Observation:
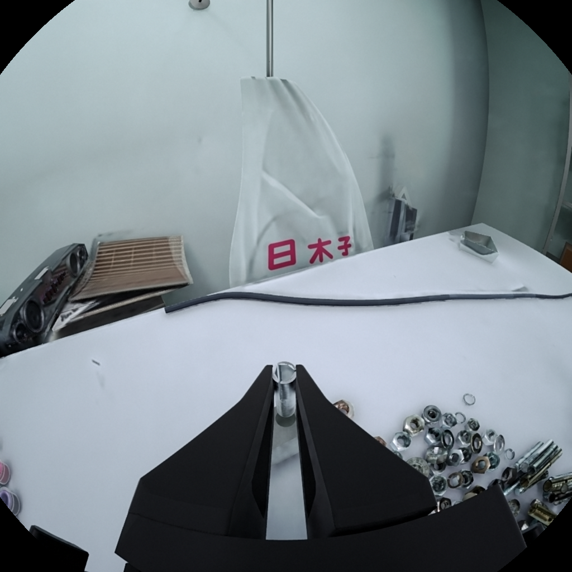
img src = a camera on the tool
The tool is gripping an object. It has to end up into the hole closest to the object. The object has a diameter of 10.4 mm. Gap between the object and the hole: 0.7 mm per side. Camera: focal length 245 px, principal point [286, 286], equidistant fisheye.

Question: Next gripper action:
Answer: Swing the object's top 9.0 degrees to the far side, pivoting on its leading end. Shift the object 2.6 mm to the near side. Then guide it straight in.
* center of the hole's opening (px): [285, 418]
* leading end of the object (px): [285, 408]
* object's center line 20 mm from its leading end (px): [285, 396]
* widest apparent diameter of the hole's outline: 20 px
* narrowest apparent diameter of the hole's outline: 17 px
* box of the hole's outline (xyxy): [275, 409, 295, 427]
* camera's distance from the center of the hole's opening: 15.0 cm
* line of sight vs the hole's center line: 25.5 degrees
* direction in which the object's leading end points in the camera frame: [0.02, 0.74, 0.68]
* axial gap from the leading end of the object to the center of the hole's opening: 7.5 mm
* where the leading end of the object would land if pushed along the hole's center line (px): [286, 414]
